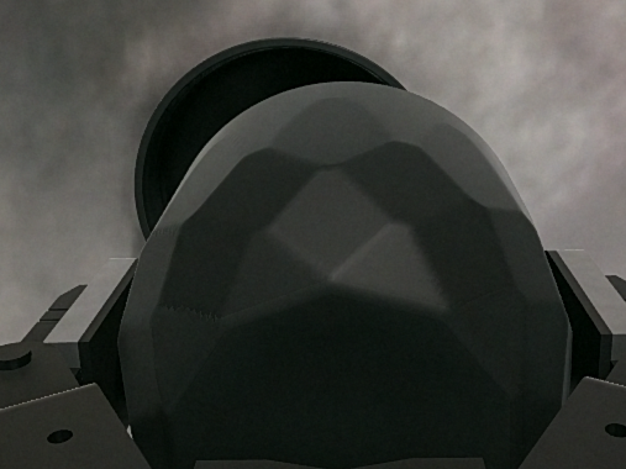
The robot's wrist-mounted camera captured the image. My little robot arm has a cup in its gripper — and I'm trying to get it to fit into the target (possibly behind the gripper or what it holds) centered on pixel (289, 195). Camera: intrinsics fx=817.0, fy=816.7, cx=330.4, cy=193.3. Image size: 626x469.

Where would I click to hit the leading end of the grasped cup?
(346, 259)

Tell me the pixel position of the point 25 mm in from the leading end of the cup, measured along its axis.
(345, 311)

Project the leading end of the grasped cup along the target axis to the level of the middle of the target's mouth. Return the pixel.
(346, 197)

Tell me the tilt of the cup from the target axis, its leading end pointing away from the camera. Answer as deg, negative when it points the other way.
-2

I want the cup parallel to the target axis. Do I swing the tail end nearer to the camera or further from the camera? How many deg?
2° nearer
